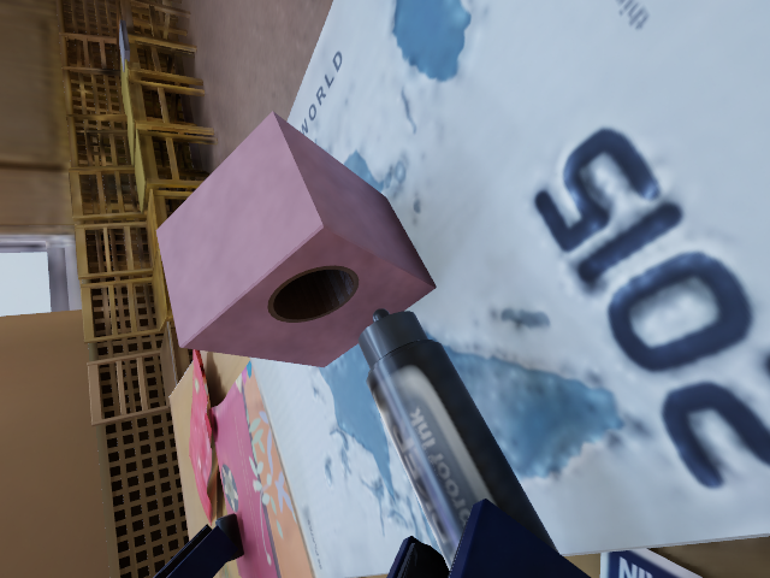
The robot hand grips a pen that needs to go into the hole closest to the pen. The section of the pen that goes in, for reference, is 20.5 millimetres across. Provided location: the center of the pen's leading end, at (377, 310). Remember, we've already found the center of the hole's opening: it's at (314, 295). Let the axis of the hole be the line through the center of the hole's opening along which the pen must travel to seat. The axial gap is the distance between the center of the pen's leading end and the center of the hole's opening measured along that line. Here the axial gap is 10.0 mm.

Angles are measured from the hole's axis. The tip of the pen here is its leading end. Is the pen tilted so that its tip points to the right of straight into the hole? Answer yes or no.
no
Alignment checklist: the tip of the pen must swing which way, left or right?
right
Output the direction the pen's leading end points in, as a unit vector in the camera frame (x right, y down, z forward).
[-0.42, -0.79, 0.44]
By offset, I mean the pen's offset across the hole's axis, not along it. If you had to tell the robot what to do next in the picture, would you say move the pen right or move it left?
I'd say move it left.
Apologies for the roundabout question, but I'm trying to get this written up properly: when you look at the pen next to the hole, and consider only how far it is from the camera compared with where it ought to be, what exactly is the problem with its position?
It's too far from the camera
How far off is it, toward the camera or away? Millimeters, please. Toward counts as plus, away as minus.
-2 mm
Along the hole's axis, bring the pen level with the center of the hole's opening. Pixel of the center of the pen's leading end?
(363, 279)
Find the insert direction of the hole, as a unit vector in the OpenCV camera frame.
[-0.39, -0.79, 0.47]
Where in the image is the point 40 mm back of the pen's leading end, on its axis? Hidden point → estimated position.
(453, 460)
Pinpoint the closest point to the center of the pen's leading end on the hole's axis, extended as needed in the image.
(327, 328)
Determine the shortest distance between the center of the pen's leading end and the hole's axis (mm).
14 mm
